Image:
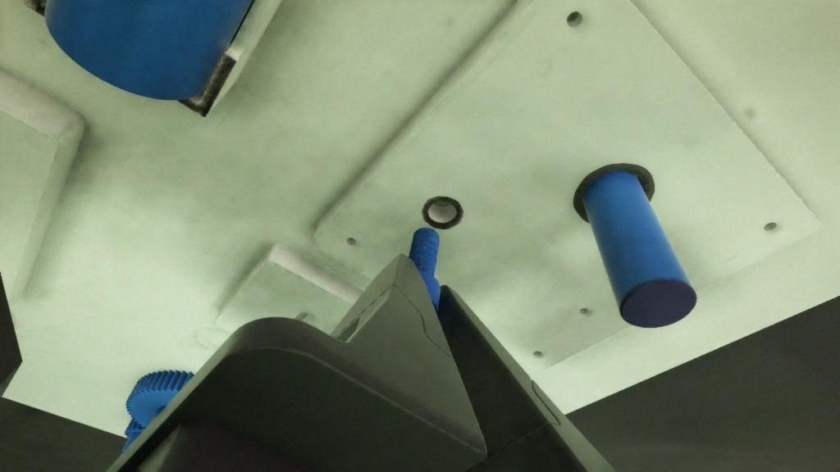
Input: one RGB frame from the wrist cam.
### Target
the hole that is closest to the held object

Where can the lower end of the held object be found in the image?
[426, 237]
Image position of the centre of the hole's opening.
[442, 213]
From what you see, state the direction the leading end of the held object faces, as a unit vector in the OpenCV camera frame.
[0.13, -0.64, 0.76]
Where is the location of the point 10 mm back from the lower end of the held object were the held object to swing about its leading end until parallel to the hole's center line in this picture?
[424, 261]
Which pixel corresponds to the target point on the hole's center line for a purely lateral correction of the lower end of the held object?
[441, 229]
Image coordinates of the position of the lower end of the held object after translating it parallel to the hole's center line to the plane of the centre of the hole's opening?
[427, 220]
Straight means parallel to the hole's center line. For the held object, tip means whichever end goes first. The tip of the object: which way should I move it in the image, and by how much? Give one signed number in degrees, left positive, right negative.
4°
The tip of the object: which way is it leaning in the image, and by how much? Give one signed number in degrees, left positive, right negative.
-4°
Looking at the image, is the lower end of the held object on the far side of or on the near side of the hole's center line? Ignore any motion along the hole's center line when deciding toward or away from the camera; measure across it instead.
far side
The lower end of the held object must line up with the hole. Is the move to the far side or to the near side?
near side
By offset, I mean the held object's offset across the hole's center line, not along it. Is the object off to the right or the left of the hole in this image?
The left
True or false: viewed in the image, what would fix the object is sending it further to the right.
True
